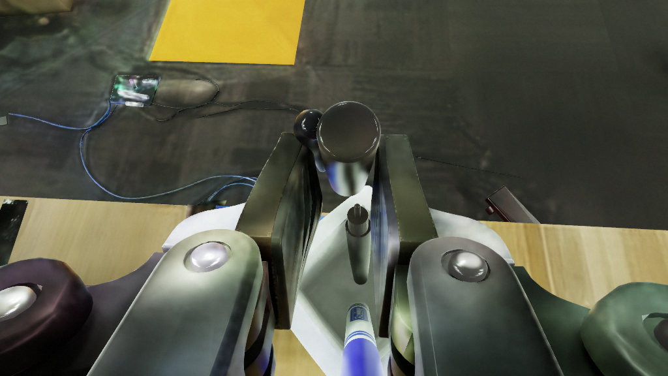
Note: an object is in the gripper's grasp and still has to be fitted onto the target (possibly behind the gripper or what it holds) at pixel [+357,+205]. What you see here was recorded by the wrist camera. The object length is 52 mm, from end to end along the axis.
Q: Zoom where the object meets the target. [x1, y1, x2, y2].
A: [280, 110, 410, 240]
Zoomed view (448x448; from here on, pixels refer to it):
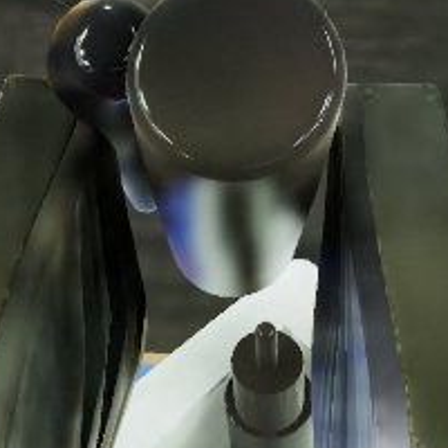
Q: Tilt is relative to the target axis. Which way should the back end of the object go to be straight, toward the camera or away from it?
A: Away from the camera, by 13°.
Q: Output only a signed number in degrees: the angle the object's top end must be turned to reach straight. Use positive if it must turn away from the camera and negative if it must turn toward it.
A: 13
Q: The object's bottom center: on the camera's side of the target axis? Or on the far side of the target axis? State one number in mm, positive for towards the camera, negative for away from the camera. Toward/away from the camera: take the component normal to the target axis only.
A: -2
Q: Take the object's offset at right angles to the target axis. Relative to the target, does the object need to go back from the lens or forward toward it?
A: Forward toward the lens, 2 mm.
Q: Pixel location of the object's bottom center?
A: [232, 234]
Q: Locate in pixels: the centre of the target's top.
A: [266, 329]
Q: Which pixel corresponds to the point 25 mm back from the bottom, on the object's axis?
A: [232, 179]
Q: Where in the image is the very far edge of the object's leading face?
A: [234, 172]
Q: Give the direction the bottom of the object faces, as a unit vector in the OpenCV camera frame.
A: [0.04, 0.13, 0.99]
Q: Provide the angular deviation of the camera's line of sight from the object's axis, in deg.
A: 9
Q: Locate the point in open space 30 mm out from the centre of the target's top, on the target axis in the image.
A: [273, 229]
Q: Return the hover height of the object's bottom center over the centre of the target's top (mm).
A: 25
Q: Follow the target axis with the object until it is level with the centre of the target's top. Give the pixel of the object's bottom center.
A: [234, 314]
